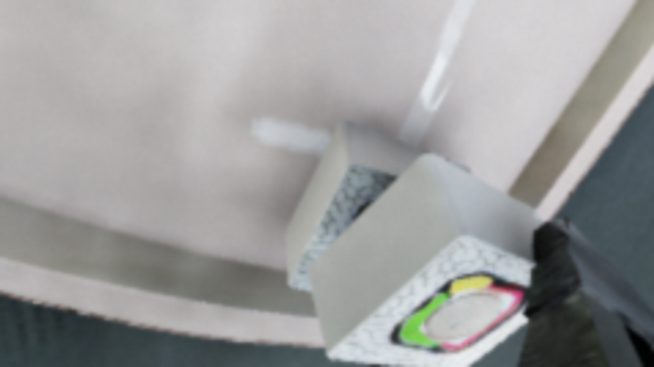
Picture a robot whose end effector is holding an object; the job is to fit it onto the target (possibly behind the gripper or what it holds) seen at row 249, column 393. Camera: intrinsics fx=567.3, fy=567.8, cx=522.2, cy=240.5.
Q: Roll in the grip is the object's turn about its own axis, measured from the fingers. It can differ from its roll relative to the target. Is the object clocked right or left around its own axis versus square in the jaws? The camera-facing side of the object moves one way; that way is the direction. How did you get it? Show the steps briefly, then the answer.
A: Across its leading end, its midline runs from [374, 286] to [489, 182]
Square in the fingers, that would run from [379, 287] to [484, 179]
So it's rolled about 5° right
Answer: right
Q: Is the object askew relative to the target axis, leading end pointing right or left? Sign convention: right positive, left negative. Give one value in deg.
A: -3
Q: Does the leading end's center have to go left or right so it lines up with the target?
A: left
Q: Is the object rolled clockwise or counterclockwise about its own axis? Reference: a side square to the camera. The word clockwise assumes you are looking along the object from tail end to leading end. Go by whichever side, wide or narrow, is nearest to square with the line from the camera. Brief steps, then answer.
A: Across its leading end, its midline runs from [374, 286] to [489, 182]
Square to the camera, that would run from [346, 269] to [508, 206]
So it's rolled about 33° counterclockwise
Answer: counterclockwise
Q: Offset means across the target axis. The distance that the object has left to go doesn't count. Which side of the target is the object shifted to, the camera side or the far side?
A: The camera side, 9.7 mm.
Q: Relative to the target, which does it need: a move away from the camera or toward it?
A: away
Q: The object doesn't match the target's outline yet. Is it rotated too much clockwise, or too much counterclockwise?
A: It's rotated too much clockwise.
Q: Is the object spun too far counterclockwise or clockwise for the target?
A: Clockwise
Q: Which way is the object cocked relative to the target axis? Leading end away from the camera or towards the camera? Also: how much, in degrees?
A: towards, 14°
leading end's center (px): [429, 237]
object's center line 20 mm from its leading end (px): [459, 313]
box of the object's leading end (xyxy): [301, 146, 539, 301]
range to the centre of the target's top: 13.8 cm
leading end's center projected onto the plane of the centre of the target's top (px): [419, 208]
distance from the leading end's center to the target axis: 12.8 mm
